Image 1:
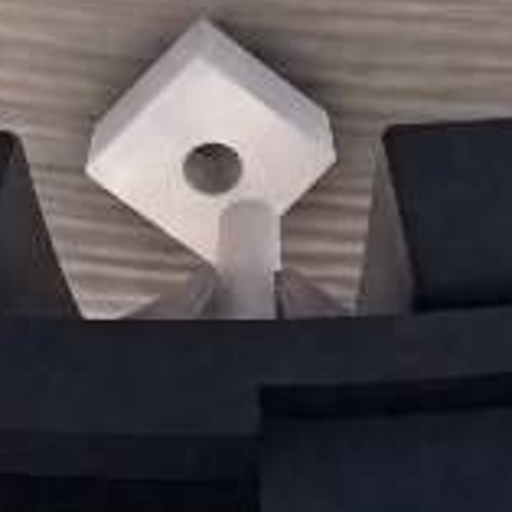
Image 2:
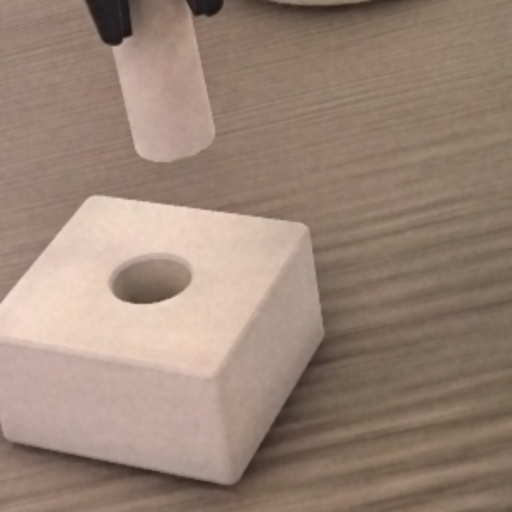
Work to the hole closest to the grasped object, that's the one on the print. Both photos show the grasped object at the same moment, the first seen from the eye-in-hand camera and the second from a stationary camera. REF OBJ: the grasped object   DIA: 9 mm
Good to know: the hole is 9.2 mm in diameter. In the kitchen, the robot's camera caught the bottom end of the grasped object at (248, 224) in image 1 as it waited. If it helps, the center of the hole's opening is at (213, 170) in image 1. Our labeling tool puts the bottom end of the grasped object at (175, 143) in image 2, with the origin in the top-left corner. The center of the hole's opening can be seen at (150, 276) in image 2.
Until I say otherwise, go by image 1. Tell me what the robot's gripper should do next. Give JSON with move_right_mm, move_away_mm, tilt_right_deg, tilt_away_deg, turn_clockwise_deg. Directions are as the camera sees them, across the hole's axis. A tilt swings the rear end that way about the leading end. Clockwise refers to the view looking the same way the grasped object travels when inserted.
{"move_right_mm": -5.5, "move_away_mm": -0.2, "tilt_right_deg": 1, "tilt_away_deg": 6, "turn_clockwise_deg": 0}
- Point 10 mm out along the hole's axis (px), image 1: (212, 201)
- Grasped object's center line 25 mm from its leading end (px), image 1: (247, 303)
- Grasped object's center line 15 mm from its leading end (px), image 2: (149, 22)
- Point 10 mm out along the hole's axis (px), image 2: (136, 204)
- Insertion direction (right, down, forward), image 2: [0.21, 0.80, 0.56]
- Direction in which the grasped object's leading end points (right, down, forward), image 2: [0.24, 0.85, 0.46]
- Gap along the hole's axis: 17 mm
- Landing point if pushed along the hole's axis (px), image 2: (197, 264)
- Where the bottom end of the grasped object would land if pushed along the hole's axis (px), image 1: (247, 171)
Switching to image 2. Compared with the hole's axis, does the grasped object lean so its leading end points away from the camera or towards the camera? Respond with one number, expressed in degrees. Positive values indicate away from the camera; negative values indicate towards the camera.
-6
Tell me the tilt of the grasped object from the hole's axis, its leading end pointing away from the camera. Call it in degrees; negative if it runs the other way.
-6
